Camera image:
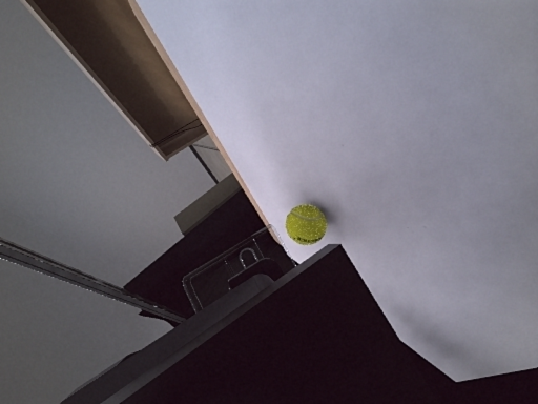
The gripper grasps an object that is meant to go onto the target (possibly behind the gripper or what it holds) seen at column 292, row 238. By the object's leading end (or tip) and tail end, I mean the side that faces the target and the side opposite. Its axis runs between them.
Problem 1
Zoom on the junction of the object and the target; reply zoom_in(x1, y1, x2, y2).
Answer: zoom_in(200, 170, 410, 380)
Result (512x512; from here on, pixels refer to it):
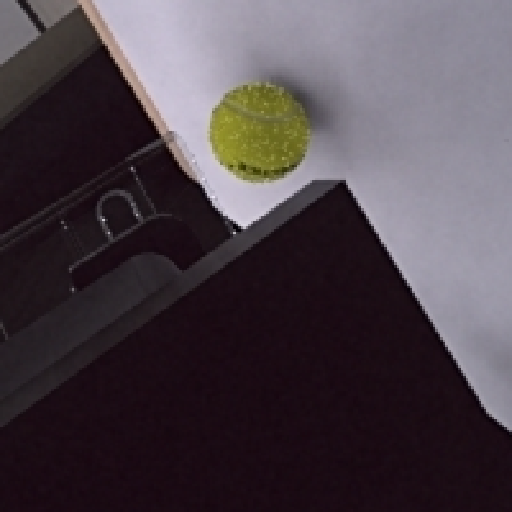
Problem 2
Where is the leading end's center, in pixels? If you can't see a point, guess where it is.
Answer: (178, 221)
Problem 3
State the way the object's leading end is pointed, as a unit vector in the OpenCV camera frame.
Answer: [0.85, -0.46, 0.26]
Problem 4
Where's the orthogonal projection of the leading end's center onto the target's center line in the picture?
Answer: (177, 221)
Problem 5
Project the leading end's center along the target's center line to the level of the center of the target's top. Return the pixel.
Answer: (228, 164)
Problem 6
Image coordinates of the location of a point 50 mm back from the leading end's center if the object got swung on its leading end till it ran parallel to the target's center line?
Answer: (117, 288)
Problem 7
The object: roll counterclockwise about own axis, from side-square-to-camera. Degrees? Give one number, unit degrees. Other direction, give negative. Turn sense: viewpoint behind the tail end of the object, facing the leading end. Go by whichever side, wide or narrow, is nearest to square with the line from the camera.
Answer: -11.1
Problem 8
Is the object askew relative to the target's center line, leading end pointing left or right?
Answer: Right
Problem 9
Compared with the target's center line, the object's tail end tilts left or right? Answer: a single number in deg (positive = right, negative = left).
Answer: -14.7
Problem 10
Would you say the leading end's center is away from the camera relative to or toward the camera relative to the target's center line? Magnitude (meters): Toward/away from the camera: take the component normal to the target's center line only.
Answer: Unclear from this view: probably between 0.0110 m toward and 0.0140 m away. A closer look or another angle would help.
